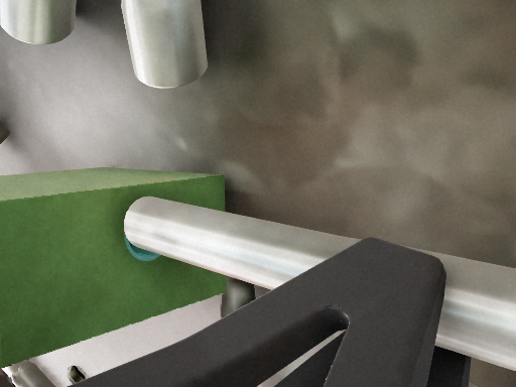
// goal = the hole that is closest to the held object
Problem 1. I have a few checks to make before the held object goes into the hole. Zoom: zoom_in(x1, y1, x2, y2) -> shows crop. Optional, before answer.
zoom_in(70, 130, 310, 370)
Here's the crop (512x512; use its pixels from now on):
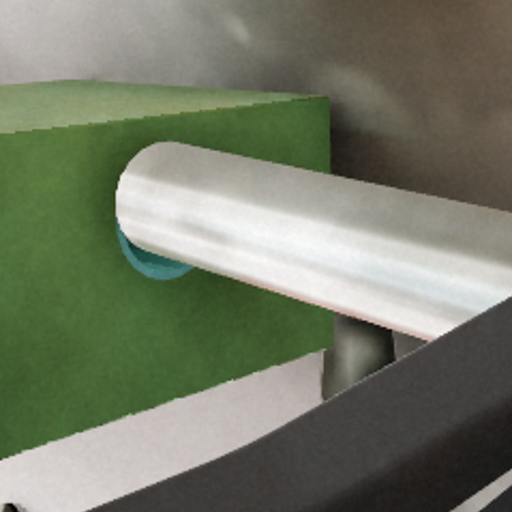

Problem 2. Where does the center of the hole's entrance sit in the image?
[170, 211]

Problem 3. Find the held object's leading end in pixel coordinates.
[156, 194]

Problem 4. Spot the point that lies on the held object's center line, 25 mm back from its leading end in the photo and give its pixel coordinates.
[298, 232]

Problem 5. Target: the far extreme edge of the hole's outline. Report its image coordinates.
[214, 217]

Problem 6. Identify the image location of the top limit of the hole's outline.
[180, 150]

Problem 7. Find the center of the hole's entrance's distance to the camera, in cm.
15.7 cm

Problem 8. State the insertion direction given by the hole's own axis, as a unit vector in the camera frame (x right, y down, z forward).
[-0.78, -0.07, 0.62]

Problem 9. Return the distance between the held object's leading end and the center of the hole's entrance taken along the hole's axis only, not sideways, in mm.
4

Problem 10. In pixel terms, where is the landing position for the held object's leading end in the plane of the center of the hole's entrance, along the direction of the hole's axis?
[135, 191]

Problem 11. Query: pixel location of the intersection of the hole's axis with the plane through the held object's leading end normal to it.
[191, 214]

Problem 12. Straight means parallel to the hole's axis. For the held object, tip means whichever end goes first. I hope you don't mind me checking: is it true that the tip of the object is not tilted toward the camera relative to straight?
Yes

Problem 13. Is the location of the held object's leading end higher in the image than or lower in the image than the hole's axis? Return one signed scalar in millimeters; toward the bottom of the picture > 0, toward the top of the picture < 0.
-2

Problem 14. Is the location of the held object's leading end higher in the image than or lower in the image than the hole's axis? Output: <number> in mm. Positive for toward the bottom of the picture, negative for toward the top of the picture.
-2

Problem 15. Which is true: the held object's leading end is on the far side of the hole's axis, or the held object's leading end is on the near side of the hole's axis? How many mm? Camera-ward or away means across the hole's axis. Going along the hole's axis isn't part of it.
6 mm to the near side

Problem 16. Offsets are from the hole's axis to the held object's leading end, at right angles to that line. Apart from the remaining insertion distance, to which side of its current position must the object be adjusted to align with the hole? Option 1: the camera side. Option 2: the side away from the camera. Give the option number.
2

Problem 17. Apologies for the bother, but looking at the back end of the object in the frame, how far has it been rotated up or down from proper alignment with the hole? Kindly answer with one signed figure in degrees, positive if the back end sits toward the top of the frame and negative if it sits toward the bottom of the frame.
-4°

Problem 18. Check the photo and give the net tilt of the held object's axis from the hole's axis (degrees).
7
